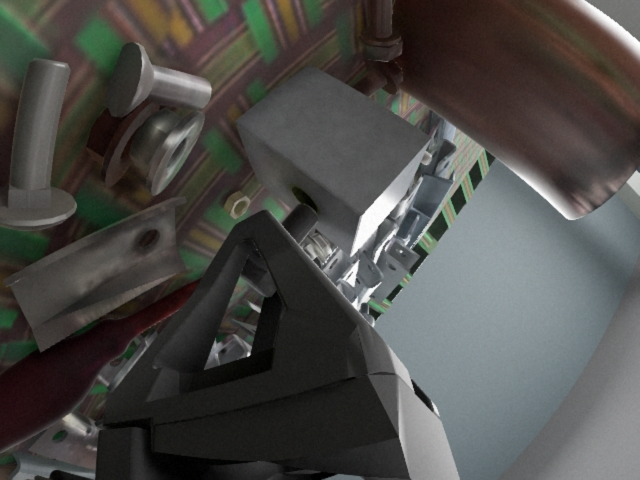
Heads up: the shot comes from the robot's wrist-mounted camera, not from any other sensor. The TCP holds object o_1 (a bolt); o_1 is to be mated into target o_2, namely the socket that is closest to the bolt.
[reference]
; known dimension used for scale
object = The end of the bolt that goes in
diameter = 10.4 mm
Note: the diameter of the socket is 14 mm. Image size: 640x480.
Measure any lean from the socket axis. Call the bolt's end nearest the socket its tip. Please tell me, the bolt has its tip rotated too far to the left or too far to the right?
Too far to the left.
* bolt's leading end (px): [309, 210]
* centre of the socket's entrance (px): [304, 199]
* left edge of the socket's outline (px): [291, 187]
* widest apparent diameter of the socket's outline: 35 px
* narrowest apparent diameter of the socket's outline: 11 px
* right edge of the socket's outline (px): [317, 212]
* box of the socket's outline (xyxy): [291, 186, 317, 212]
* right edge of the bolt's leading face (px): [319, 219]
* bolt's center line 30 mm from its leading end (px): [260, 271]
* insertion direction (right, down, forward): [0.66, -0.71, 0.24]
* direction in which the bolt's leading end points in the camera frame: [0.59, -0.75, 0.30]
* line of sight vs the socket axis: 73 degrees
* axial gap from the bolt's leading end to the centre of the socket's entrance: 2.0 mm
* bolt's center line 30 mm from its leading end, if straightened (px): [255, 267]
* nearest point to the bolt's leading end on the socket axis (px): [301, 203]
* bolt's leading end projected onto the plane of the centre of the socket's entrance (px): [312, 207]
